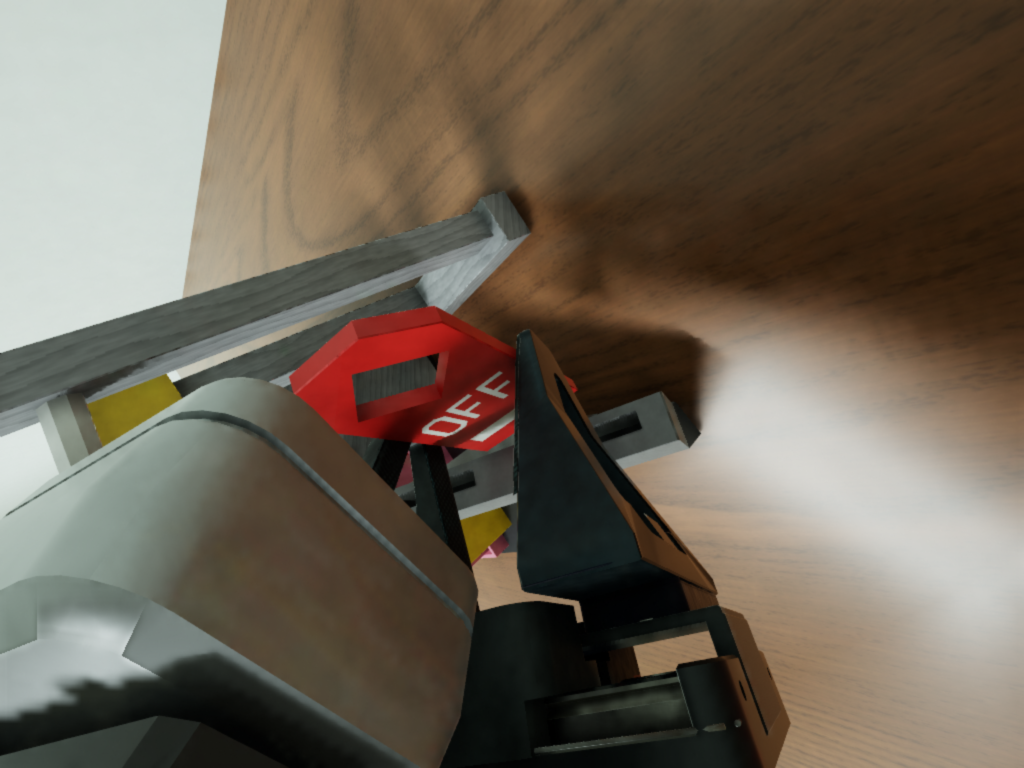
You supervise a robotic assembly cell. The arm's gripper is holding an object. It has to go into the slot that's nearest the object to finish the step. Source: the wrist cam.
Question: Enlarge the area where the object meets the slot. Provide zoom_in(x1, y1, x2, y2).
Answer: zoom_in(310, 200, 790, 680)
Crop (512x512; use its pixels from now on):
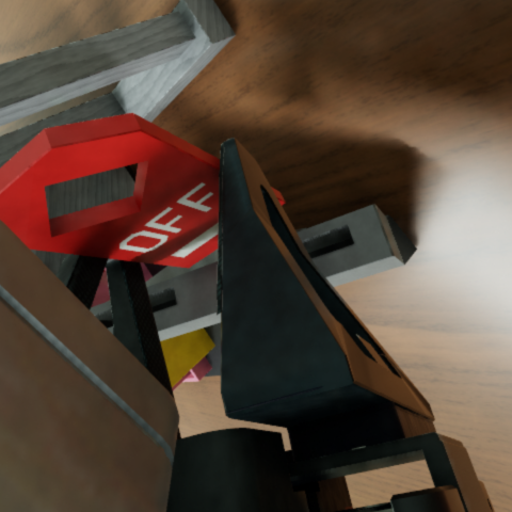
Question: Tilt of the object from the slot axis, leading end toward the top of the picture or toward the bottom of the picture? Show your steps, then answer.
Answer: Leading end at (232, 230)
50 mm back along its center line: (150, 207)
If it were straight, that would be at (152, 198)
The difference has a component of 9.4 px toward the bottom of the picture
At about 3.7 px/mm, that's 9.4 / 3.7 = 2.5 mm
Its rear end leans asin(2.5 / 50) = 3° that way, so its leading end points toward the top of the picture
=> up
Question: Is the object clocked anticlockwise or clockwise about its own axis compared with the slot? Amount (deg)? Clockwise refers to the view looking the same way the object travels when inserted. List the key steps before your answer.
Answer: Across its leading end, its midline runs from (186, 262) to (282, 196)
Matched to the slot, that would run from (182, 250) to (288, 208)
So it's rolled about 13° anticlockwise
=> anticlockwise, 13 degrees
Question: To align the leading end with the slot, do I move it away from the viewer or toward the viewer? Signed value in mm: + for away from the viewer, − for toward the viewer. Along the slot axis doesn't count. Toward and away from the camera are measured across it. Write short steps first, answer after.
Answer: Leading end at (232, 230), slot at (286, 256)
Gap along the axis ≈ 2.7 mm
Pushed straight in, it lands at (235, 232)
Its miss has a component of 55.8 px away from the viewer
Scale that way ≈ 2.62 px/mm
Offset = 55.8 / 2.62 = 21.3 mm
=> -21.3
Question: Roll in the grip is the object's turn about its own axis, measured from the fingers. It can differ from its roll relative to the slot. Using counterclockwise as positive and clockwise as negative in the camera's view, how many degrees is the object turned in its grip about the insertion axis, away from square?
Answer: +11°
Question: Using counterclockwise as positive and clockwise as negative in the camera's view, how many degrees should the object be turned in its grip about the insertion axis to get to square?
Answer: -11°
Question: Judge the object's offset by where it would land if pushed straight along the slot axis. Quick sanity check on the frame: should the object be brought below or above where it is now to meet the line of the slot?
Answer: Below
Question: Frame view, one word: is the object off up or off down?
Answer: up
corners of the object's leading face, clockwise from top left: (183, 256), (279, 190), (286, 202), (188, 268)
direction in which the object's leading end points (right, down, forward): [0.47, 0.19, 0.86]
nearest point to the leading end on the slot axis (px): (283, 255)
